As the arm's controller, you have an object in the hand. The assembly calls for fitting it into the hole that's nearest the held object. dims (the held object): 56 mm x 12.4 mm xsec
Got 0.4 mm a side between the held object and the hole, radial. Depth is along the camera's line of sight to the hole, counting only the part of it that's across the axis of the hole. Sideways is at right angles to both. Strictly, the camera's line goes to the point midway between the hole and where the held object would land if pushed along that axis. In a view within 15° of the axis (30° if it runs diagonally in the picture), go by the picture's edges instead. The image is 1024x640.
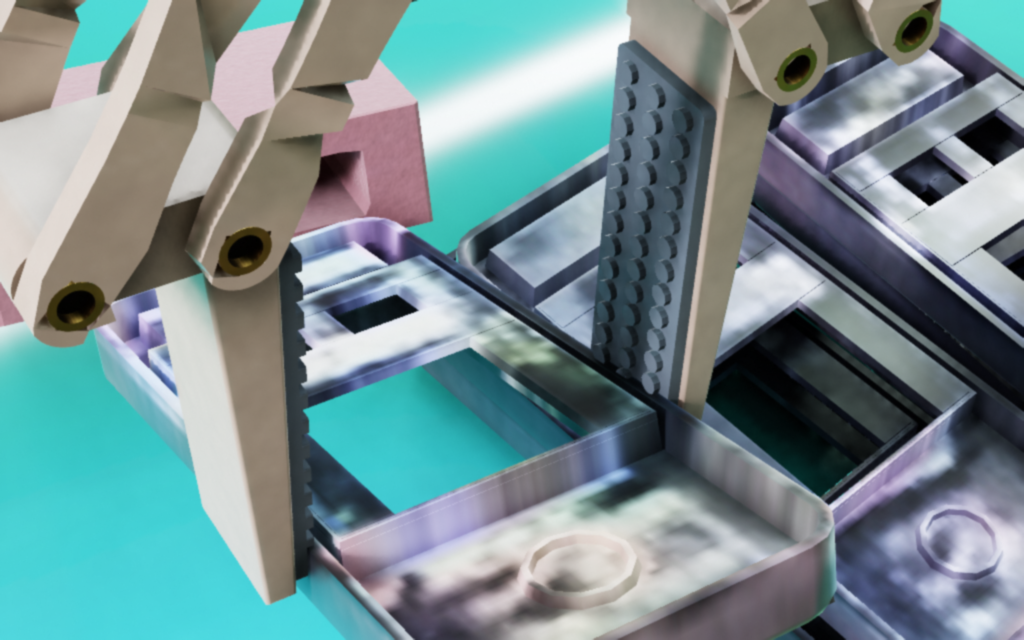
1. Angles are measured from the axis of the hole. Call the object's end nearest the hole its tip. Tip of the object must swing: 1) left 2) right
2
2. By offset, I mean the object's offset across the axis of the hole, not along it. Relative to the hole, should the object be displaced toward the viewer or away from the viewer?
Toward the viewer
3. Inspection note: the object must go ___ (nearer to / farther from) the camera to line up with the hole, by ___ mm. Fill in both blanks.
Nearer to, 8.9 mm
